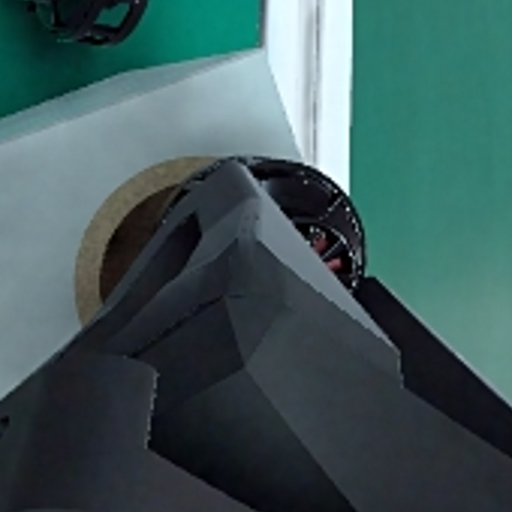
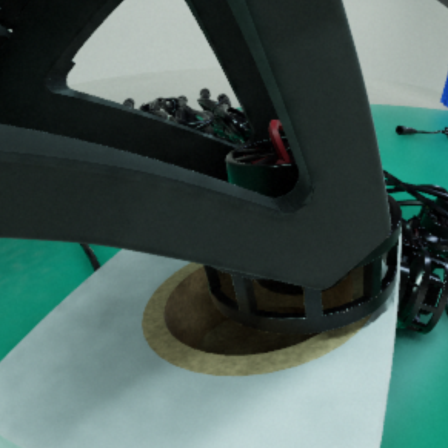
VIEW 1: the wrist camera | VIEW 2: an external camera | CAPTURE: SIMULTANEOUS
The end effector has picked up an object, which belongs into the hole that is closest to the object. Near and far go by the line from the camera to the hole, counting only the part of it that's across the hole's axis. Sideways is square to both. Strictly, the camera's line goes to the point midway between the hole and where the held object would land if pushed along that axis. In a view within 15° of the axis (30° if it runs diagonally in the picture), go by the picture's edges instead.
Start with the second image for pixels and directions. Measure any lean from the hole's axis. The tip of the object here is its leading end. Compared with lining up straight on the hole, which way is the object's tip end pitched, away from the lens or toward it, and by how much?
Away from the lens, 3°

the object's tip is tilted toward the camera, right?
no
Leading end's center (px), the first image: (244, 251)
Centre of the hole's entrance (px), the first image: (201, 282)
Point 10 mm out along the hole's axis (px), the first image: (217, 292)
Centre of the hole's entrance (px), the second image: (256, 290)
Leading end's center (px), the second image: (302, 271)
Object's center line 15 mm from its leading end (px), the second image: (294, 204)
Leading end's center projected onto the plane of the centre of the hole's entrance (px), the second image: (303, 284)
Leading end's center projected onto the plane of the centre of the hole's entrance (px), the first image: (238, 249)

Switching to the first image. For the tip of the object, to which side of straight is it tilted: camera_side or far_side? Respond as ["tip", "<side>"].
["tip", "camera_side"]

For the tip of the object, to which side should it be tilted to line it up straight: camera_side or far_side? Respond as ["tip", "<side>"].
["tip", "far_side"]
